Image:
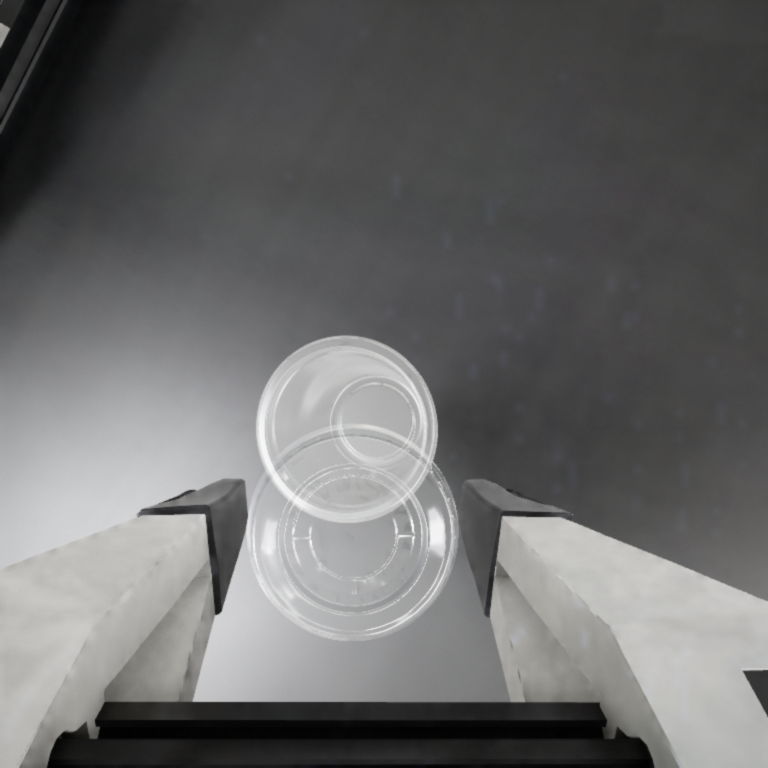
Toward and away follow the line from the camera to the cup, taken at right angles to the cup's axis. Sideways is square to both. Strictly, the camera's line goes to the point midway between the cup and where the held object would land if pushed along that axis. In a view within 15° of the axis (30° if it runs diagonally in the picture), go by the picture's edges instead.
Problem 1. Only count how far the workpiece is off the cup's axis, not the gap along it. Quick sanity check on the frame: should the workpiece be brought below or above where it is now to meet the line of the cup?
Above
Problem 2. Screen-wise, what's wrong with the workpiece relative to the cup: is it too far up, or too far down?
It's too far down on the screen.
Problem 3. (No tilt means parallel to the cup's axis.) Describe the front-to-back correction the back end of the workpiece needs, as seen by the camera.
Leaning away from the camera
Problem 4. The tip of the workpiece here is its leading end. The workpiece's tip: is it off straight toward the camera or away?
Away, by 13°.
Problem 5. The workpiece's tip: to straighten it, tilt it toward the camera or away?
Toward, by 13°.
